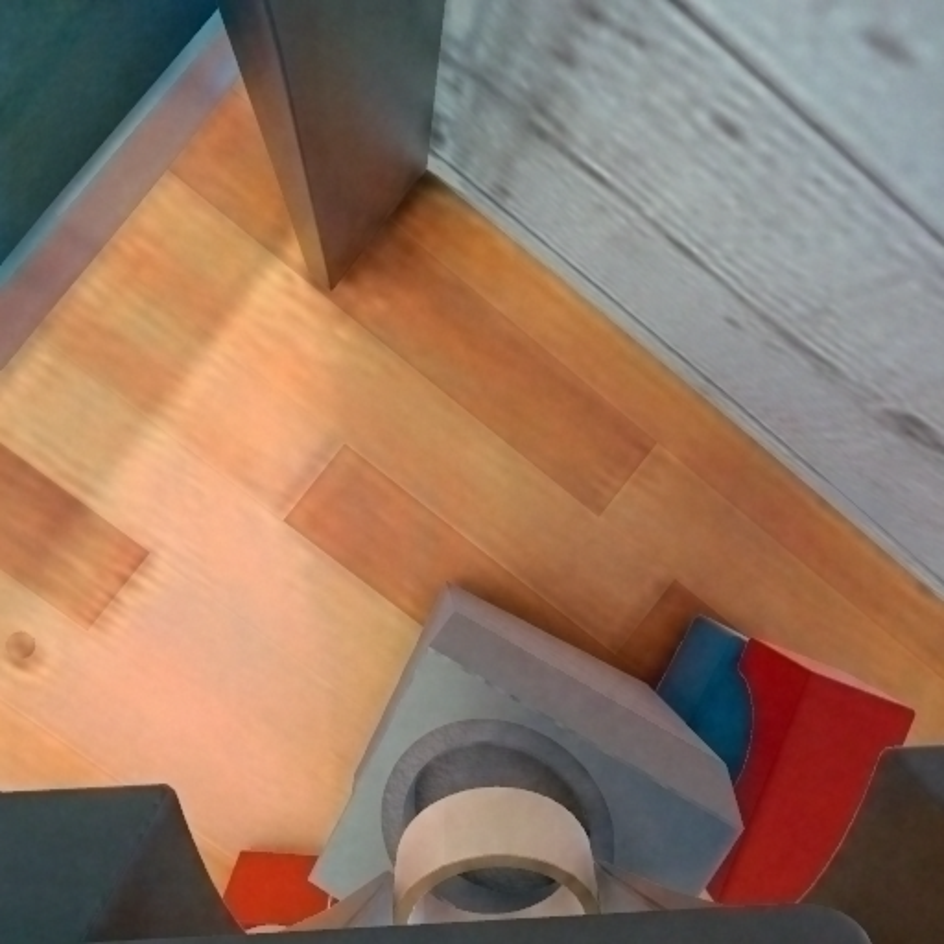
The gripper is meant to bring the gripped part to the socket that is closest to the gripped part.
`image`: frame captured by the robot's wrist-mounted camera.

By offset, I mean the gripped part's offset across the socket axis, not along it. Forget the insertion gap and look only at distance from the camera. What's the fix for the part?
Move it away from the camera.
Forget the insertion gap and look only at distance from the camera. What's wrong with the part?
Too close to the camera.
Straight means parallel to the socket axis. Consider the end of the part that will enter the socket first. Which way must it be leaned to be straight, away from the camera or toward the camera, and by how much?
Away from the camera, 12.7°
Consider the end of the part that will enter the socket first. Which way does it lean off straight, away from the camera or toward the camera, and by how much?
Toward the camera, 12.7°
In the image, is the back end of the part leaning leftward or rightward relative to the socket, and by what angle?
Rightward, 16.1°
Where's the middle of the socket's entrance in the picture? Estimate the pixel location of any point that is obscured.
(493, 832)
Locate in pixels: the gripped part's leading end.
(493, 858)
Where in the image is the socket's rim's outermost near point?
(517, 747)
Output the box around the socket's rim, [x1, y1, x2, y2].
[403, 741, 589, 920]
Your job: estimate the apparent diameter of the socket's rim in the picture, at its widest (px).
196
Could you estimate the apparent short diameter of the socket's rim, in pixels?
169
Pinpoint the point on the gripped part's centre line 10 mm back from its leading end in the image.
(496, 905)
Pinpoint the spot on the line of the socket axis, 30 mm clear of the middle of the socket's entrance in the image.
(463, 935)
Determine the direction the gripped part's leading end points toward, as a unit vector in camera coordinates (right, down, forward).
[-0.02, -0.38, 0.92]
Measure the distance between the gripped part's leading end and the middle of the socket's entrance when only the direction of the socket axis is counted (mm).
9.5
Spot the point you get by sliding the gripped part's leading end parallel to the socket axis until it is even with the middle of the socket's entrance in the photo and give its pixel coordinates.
(501, 830)
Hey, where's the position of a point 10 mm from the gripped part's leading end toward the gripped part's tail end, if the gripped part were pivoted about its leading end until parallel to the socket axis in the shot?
(484, 892)
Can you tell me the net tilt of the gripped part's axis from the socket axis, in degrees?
20.4
